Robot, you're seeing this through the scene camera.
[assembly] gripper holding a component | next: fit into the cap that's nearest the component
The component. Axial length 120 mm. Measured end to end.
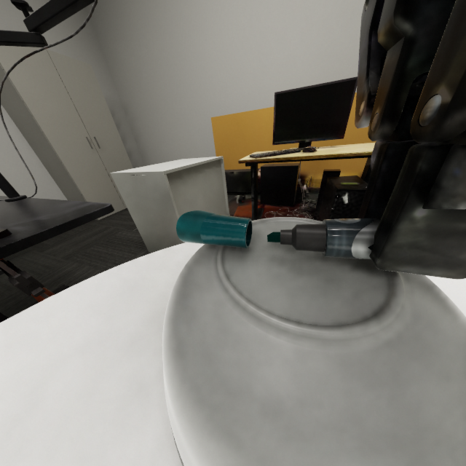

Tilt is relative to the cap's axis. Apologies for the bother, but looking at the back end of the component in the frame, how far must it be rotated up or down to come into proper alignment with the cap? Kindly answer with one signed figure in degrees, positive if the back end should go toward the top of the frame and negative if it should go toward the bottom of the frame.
-6°
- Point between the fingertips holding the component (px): (394, 249)
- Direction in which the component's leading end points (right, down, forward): [-0.92, -0.01, 0.39]

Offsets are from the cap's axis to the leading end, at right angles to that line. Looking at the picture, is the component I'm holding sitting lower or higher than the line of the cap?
lower

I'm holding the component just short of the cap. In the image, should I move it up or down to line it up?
up

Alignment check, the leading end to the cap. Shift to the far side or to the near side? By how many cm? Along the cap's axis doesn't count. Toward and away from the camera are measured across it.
Unclear from this view: somewhere between 0.2 cm to the near side and 0.9 cm to the far side. I'd look again from closer, or from another side.
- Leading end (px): (267, 237)
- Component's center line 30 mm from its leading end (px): (339, 239)
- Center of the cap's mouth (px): (249, 233)
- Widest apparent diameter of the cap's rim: 25 px
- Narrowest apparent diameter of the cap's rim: 5 px
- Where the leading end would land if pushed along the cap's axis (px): (247, 235)
